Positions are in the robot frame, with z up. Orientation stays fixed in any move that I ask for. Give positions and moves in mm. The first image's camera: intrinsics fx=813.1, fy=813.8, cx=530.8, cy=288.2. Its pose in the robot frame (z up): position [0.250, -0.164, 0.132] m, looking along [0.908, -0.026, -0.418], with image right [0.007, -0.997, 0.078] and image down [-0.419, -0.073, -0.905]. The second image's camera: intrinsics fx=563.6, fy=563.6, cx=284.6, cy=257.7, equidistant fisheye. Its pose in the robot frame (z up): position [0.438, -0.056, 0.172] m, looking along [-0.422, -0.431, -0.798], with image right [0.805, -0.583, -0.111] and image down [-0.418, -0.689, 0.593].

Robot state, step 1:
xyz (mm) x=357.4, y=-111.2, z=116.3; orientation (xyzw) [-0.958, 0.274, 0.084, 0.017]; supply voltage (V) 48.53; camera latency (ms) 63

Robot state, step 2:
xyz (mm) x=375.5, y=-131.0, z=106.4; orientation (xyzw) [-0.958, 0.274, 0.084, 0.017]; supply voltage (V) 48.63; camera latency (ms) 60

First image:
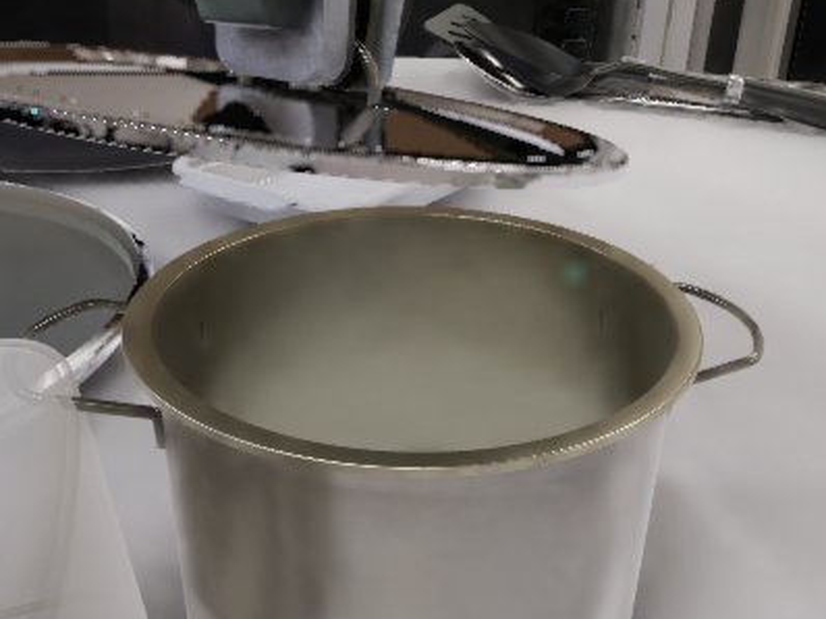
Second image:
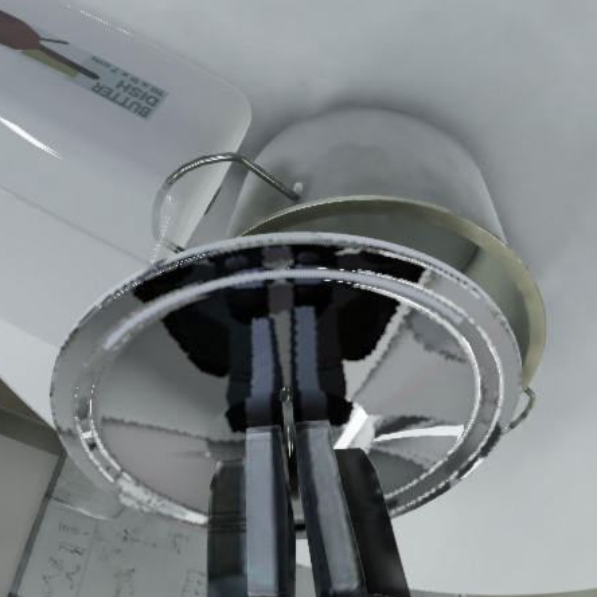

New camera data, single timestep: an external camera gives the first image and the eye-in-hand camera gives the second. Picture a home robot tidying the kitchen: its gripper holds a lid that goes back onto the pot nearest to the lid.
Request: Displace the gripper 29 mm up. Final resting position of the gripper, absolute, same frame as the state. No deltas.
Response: x=375.5, y=-131.0, z=135.4
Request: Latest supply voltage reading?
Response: 48.63 V
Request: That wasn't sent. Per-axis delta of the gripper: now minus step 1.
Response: x=18.1, y=-19.8, z=-9.9
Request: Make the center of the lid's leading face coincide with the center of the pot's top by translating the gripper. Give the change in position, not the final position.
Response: x=6.8, y=-18.7, z=-32.5
